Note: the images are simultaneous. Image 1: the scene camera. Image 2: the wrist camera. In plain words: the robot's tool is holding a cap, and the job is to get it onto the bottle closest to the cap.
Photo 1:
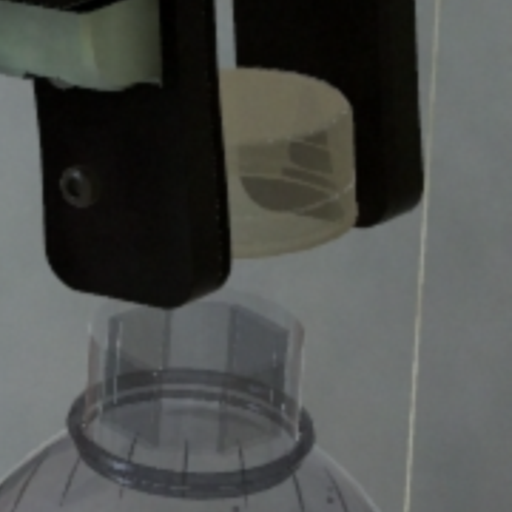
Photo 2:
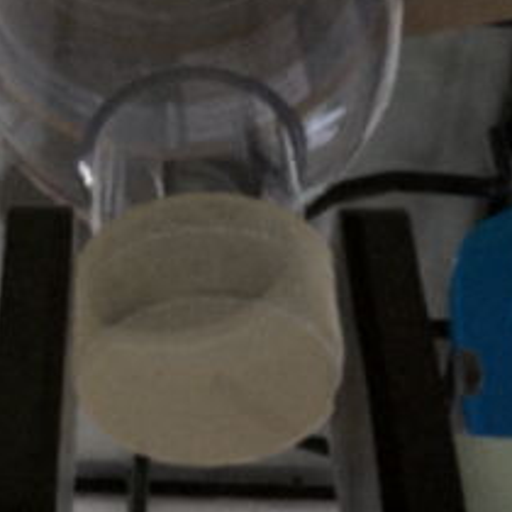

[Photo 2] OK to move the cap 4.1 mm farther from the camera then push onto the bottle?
No. Tilt the cap's rear end 5° closer to the camera, pivoting on its leading end. Then make that move, and slide it straight on.
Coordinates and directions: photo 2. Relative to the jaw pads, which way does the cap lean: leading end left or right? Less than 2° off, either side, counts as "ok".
ok
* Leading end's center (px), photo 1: [234, 215]
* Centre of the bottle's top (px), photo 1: [196, 339]
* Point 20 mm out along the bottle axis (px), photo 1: [206, 180]
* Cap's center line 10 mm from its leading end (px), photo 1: [233, 131]
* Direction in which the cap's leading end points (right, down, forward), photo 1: [0.04, 0.94, 0.35]
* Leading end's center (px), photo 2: [203, 289]
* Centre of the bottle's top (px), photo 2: [196, 220]
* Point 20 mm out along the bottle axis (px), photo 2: [206, 337]
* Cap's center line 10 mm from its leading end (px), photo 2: [207, 363]
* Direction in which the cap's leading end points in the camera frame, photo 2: [0.03, -0.66, 0.75]
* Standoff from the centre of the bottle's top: 17.1 mm
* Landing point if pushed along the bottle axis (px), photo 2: [195, 192]
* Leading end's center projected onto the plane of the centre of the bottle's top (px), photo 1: [225, 350]
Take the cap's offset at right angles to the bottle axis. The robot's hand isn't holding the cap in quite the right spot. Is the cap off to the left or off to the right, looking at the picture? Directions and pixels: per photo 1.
It's off to the right.
